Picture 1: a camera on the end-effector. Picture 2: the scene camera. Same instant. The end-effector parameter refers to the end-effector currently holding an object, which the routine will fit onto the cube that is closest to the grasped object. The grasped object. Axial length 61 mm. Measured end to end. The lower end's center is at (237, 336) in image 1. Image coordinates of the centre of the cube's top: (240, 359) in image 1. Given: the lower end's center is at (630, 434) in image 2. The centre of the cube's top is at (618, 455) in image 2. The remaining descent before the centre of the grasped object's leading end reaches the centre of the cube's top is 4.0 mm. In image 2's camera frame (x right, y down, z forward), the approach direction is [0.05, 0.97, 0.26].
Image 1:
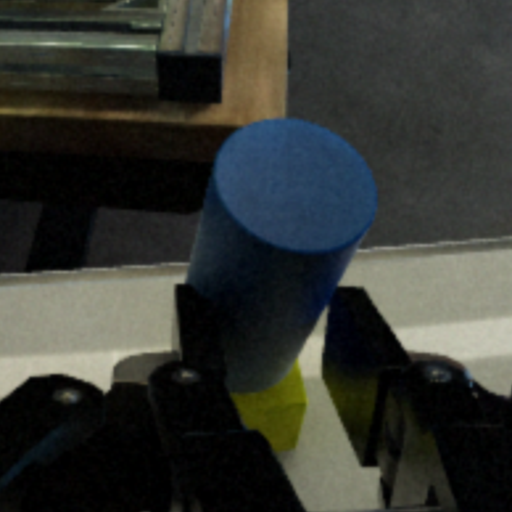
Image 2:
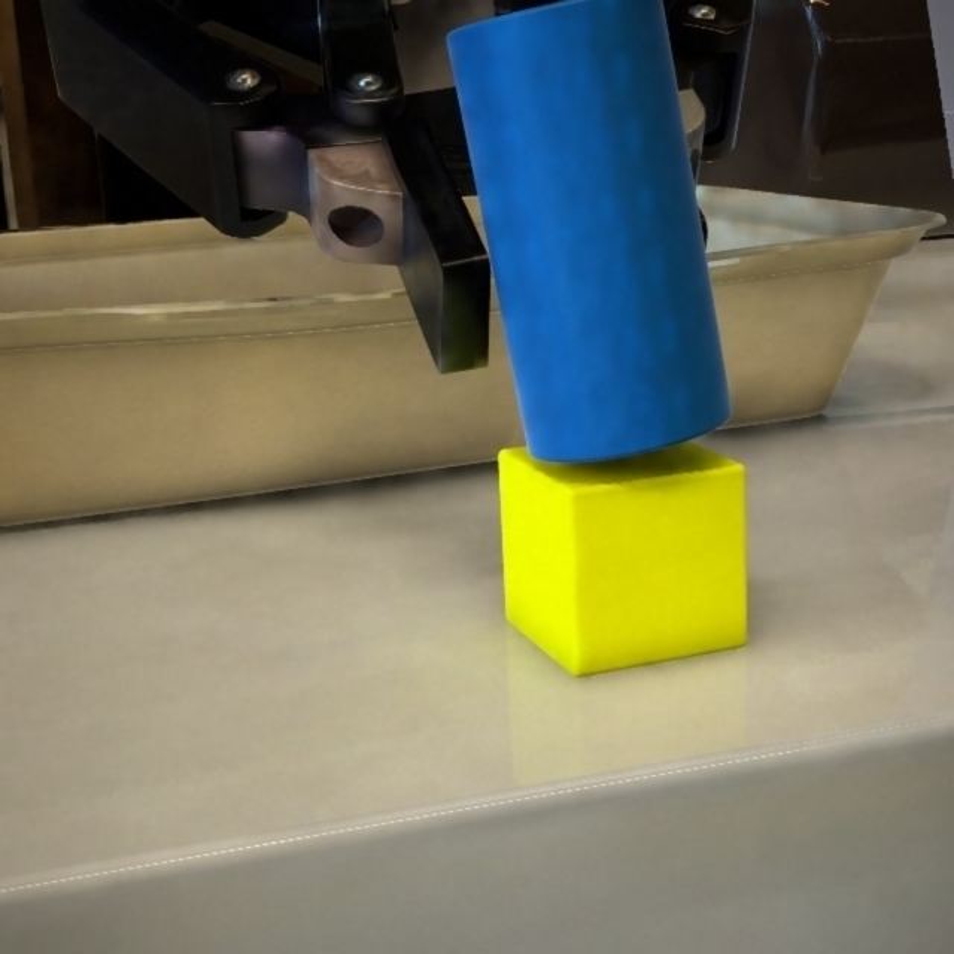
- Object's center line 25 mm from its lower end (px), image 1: (259, 284)
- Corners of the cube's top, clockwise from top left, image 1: (174, 317), (285, 303), (310, 403), (189, 420)
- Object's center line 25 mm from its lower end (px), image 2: (596, 265)
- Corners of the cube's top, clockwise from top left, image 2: (495, 447), (661, 425), (749, 464), (567, 490)
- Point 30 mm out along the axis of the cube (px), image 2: (613, 253)
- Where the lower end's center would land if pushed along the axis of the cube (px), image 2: (630, 461)
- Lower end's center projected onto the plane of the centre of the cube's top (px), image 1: (236, 345)
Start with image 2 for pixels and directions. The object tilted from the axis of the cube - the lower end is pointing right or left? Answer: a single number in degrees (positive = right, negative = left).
10
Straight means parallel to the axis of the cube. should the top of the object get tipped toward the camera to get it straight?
yes
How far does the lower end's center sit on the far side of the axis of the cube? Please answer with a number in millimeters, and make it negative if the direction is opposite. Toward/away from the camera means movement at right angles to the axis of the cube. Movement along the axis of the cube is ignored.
-3.7
